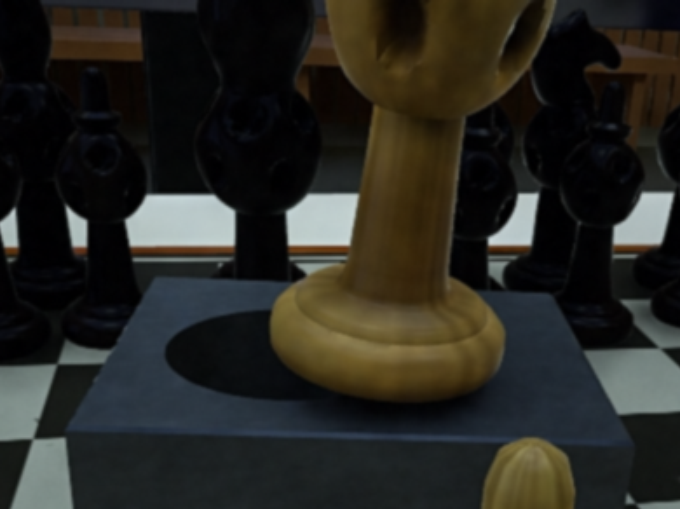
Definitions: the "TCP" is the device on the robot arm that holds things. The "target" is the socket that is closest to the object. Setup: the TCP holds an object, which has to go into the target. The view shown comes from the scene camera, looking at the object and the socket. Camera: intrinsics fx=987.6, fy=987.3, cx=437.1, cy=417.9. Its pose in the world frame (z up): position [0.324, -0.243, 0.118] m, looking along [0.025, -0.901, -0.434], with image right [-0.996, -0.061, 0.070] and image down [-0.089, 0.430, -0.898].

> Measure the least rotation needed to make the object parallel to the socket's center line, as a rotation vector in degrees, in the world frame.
[2, 4, 0]

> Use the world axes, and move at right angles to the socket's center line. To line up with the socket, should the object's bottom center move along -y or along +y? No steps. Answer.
-y

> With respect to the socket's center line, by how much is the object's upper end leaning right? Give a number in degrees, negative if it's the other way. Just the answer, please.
3

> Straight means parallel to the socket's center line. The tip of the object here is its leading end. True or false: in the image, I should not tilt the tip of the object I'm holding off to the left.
True

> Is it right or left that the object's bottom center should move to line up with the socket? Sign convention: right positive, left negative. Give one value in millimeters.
-15

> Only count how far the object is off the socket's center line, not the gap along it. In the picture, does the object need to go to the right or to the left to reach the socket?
It needs to go to the left.

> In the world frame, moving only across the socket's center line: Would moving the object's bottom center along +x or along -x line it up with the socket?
+x

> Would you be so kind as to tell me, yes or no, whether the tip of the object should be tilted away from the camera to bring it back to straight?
No

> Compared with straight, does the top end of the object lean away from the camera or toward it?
toward

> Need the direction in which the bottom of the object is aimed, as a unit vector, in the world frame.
[0.06, -0.04, -1.00]

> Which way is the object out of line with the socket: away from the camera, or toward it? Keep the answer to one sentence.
It is out of line toward the camera.

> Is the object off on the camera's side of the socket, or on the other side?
the camera's side

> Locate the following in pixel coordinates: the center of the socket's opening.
(288, 350)

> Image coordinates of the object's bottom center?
(385, 350)

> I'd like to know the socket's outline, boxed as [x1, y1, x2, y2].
[164, 309, 406, 400]

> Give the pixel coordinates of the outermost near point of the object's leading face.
(389, 404)

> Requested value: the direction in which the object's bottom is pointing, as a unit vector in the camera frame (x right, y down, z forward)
[-0.13, 0.87, 0.47]

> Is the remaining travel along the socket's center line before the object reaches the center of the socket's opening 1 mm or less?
no

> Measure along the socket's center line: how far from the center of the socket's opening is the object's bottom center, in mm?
5 mm

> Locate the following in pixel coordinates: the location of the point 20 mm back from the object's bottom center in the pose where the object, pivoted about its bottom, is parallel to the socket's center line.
(392, 220)
